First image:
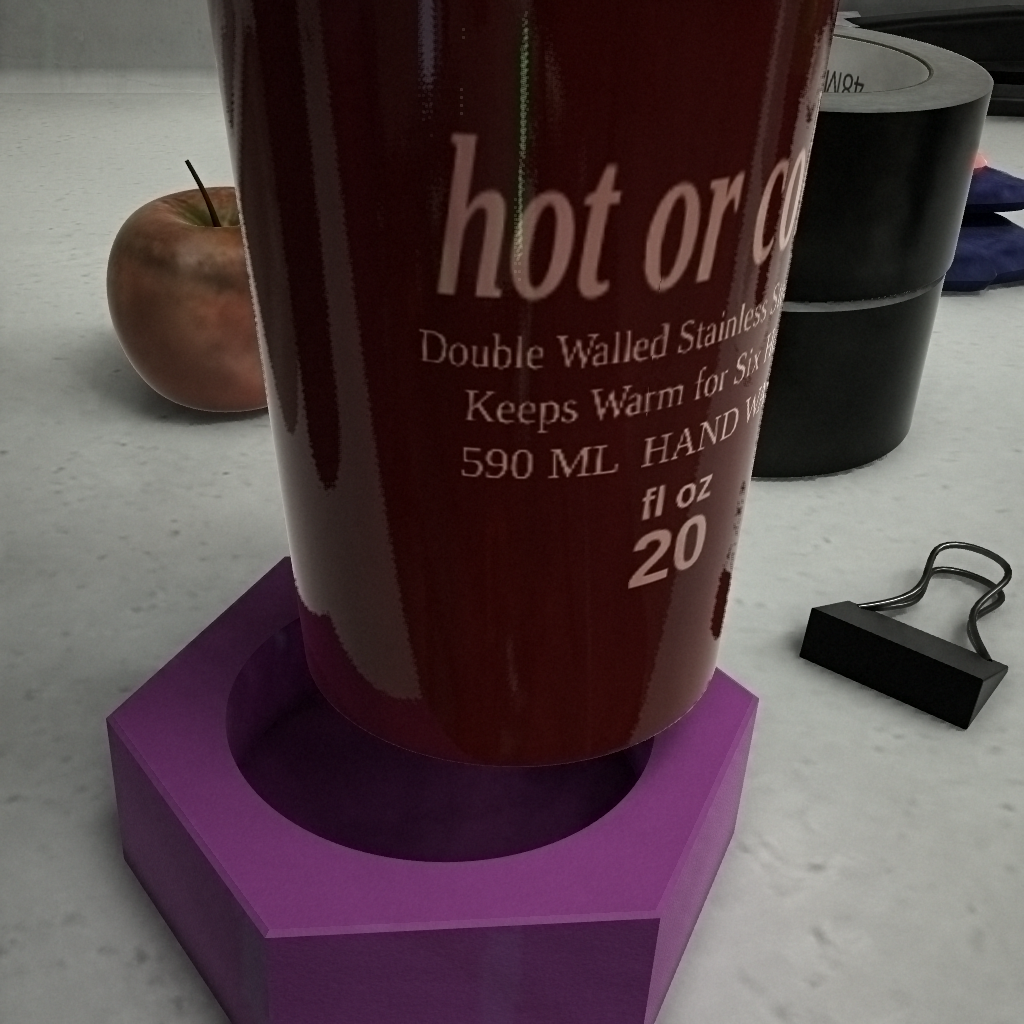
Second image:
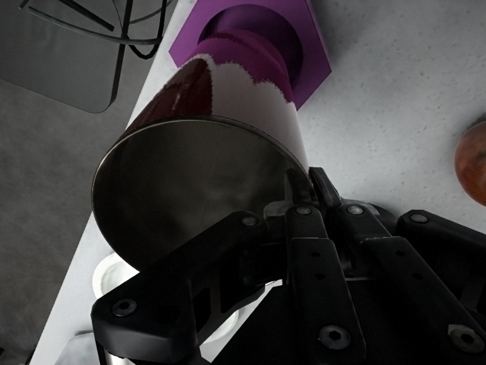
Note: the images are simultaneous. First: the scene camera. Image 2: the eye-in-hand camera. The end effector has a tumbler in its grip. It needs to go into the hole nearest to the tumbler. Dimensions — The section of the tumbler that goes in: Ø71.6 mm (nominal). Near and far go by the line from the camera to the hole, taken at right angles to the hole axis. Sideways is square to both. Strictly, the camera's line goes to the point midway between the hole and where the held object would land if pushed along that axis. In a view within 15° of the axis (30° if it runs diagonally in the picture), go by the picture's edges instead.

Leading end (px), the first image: [511, 640]
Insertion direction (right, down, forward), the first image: [-0.05, 0.86, 0.51]
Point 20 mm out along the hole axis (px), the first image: [445, 611]
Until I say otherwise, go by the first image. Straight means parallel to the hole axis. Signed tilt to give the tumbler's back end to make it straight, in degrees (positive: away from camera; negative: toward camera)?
-3°
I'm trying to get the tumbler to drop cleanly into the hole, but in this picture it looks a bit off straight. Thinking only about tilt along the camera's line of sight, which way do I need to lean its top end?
Toward the camera
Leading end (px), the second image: [236, 81]
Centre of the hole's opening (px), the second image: [248, 61]
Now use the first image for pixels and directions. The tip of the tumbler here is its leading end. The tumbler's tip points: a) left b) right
b
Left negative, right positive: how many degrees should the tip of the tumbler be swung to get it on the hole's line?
-2°
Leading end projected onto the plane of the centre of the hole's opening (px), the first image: [507, 703]
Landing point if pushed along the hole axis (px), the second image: [239, 74]
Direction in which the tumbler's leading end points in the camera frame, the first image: [-0.01, 0.88, 0.47]
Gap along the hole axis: 14 mm
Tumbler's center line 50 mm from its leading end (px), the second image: [228, 115]
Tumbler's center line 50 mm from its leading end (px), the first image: [515, 365]
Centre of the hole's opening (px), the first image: [442, 705]
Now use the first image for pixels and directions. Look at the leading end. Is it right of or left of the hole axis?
Right
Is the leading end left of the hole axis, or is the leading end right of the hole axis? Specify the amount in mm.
Right, 11 mm
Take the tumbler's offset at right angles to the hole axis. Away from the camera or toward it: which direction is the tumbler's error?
Away from the camera.
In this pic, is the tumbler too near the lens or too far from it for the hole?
Too far
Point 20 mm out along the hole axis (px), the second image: [244, 72]
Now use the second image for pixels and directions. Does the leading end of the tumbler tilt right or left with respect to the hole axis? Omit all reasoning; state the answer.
Left
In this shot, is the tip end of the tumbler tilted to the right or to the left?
It's tilted to the left.
